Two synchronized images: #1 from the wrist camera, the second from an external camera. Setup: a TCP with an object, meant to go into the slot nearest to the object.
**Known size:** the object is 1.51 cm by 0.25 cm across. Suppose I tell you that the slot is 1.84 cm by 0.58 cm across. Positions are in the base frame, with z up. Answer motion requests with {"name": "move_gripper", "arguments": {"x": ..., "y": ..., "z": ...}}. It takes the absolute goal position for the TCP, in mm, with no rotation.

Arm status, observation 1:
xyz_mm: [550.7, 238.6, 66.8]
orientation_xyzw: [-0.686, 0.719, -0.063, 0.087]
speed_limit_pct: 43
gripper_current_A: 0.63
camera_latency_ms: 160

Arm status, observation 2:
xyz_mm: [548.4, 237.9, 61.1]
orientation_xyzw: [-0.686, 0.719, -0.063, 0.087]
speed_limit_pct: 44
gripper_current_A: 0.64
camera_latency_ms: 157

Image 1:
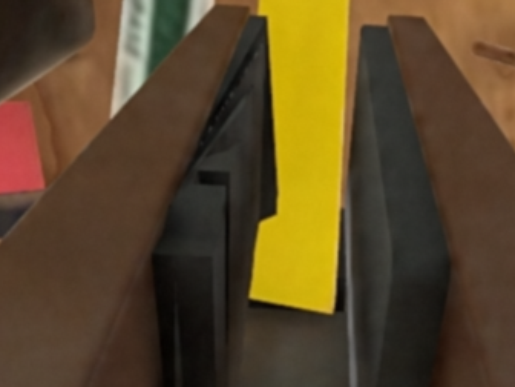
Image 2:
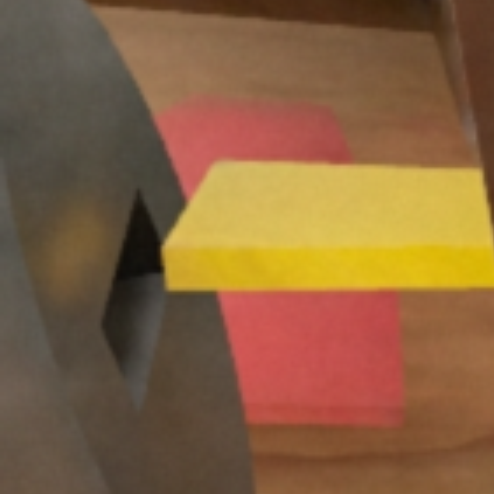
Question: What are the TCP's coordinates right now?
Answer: [548.4, 237.9, 61.1]
